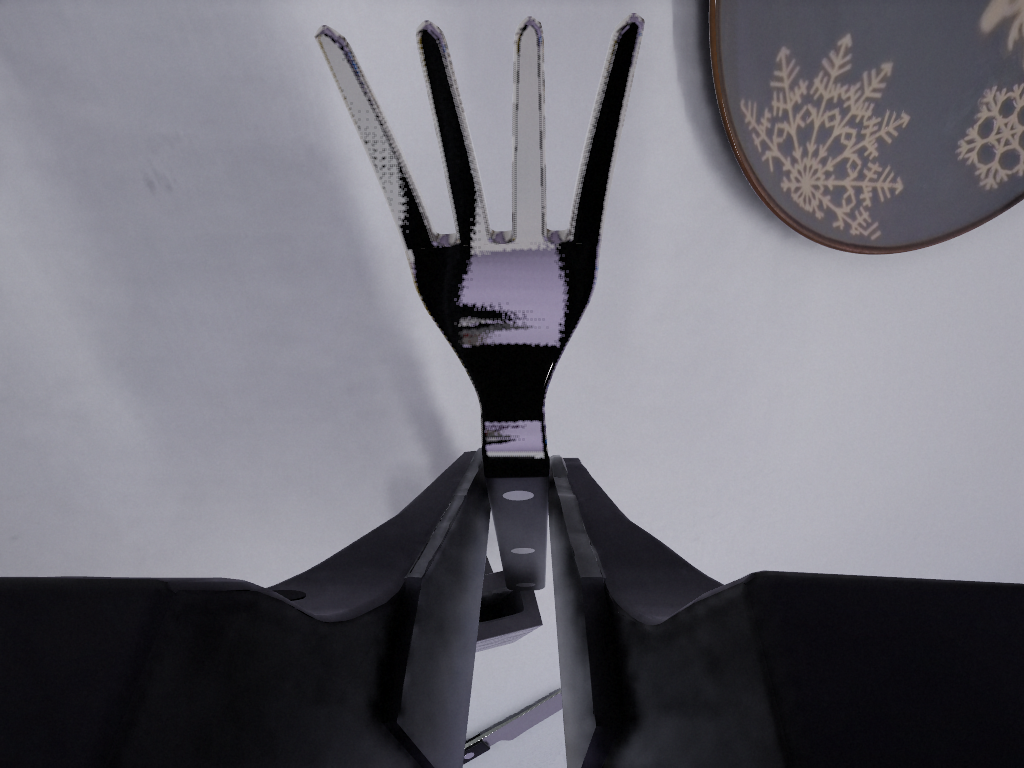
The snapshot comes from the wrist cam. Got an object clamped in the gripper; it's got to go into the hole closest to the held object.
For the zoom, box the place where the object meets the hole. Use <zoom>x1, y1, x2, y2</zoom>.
<zoom>460, 530, 620, 690</zoom>
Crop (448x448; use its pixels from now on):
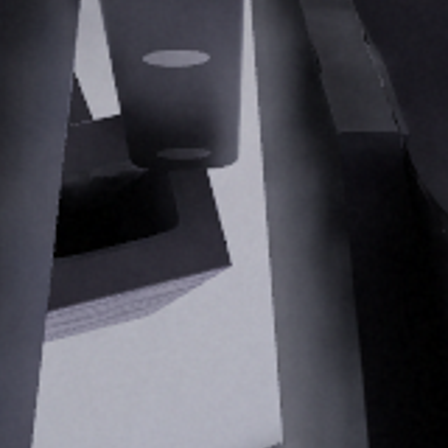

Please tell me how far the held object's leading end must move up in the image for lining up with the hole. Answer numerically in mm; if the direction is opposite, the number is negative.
-6.5

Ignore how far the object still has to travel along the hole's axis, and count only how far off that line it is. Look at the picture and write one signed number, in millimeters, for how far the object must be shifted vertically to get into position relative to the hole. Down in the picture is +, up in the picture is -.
+6.5 mm

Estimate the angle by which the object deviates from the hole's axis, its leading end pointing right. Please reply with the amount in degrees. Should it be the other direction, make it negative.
12

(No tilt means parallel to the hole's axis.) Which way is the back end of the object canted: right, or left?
It's canted left.

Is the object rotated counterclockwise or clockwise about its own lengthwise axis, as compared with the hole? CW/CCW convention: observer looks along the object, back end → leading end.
clockwise

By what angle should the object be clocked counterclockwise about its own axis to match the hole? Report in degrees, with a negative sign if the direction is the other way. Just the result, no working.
14

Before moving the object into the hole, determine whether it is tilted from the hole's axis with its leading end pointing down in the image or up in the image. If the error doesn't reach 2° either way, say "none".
none
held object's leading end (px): [184, 149]
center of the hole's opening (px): [106, 206]
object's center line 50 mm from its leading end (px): [177, 49]
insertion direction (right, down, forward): [-0.18, 0.44, 0.88]

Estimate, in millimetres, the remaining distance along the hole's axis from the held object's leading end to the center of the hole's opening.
Can't tell exactly from nearly end-on: about 0 to 18 mm. A look from the side would settle it.
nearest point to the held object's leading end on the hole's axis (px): [110, 202]
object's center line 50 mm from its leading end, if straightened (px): [285, 55]
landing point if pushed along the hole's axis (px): [180, 153]
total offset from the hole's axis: 11.2 mm
